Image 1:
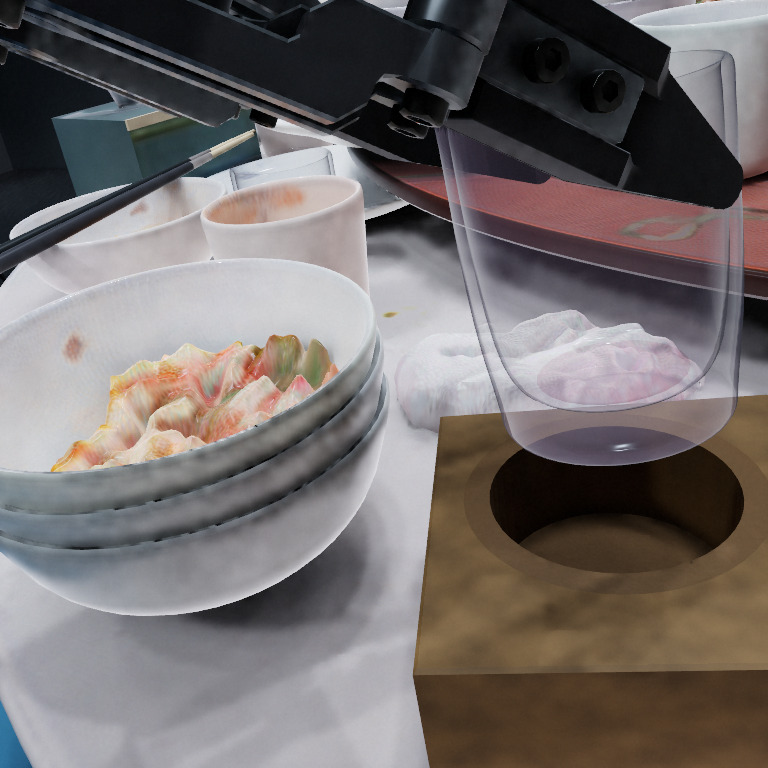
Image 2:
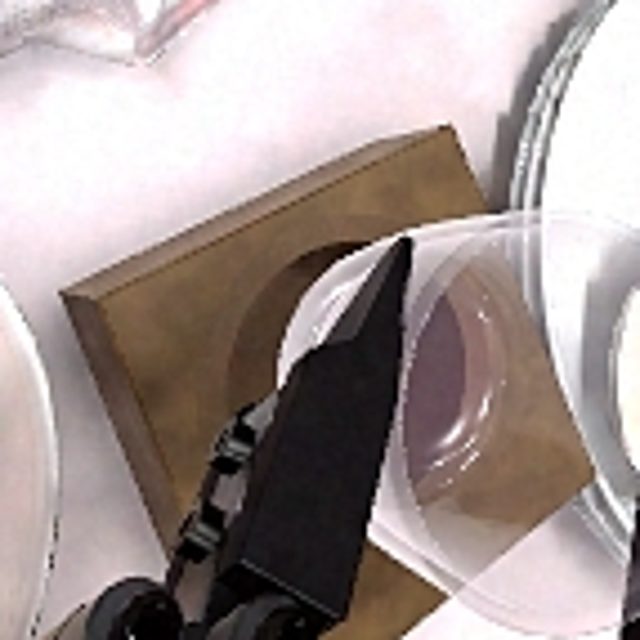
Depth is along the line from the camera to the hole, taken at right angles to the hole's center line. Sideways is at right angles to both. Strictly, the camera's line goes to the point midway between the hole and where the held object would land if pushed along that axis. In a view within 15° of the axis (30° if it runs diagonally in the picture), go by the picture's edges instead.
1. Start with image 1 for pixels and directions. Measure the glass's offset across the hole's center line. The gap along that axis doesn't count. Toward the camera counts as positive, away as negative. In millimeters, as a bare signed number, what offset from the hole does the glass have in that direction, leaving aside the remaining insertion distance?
-2

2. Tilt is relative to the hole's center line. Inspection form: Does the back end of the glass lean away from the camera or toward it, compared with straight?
The back end leans 3.3° away from the camera.

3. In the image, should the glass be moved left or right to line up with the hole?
Left

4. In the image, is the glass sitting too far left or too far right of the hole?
Right

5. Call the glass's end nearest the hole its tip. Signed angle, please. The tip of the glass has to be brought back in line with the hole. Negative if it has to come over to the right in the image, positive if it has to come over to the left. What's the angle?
5.0°

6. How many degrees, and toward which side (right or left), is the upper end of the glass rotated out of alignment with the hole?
5.0° to the left

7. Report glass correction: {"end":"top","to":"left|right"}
{"end":"top","to":"right"}
